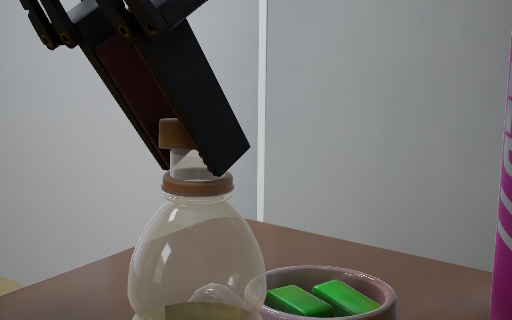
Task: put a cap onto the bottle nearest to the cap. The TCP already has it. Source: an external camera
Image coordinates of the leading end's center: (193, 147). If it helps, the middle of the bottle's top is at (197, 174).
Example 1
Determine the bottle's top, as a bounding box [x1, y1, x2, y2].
[163, 167, 232, 183]
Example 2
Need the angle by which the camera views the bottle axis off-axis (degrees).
76.7 deg
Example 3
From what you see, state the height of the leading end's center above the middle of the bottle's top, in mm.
12.3 mm
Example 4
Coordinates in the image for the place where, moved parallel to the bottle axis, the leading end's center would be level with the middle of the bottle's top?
(192, 173)
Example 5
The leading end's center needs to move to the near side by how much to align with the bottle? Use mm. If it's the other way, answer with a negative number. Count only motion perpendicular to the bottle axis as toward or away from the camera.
+3.4
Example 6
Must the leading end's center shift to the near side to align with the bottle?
Yes
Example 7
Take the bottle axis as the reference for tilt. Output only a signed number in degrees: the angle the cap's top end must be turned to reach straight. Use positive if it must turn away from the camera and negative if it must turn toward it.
-8.1
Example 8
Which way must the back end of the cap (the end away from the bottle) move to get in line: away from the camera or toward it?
Toward it
